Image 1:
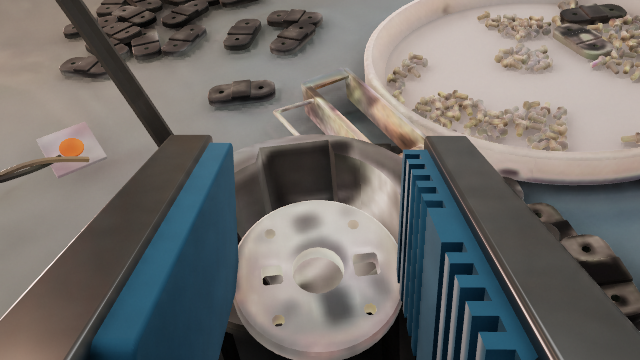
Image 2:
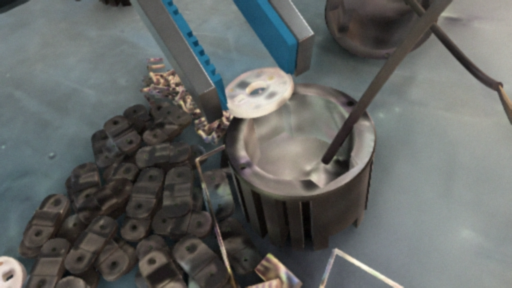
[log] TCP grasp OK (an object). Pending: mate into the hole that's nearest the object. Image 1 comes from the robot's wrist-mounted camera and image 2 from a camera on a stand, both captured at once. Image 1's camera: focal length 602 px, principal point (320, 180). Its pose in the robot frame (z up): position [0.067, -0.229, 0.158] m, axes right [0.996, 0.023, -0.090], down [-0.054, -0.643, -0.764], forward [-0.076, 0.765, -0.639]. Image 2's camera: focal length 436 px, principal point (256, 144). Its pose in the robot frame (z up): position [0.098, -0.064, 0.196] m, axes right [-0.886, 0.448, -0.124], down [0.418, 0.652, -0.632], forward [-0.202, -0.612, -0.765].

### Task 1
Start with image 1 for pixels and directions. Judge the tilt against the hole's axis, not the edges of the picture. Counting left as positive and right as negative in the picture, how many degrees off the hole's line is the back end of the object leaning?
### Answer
-3°

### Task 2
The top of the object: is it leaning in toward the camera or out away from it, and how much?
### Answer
In toward the camera, 13 degrees

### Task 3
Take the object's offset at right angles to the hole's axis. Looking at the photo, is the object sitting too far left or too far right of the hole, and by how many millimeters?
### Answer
Too far right, 2 mm

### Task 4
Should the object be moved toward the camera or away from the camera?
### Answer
away from the camera

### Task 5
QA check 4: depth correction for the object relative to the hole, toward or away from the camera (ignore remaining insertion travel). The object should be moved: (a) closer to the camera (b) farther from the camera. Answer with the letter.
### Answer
b
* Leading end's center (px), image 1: (317, 279)
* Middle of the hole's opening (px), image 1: (298, 215)
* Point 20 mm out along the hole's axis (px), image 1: (284, 124)
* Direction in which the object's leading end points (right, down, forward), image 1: [0.00, 0.62, 0.79]
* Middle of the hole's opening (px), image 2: (298, 133)
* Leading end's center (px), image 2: (258, 94)
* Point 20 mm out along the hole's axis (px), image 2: (295, 90)
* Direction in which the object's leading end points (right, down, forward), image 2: [0.30, 0.71, 0.64]
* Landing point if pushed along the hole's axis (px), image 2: (260, 104)
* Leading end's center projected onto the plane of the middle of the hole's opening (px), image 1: (321, 301)
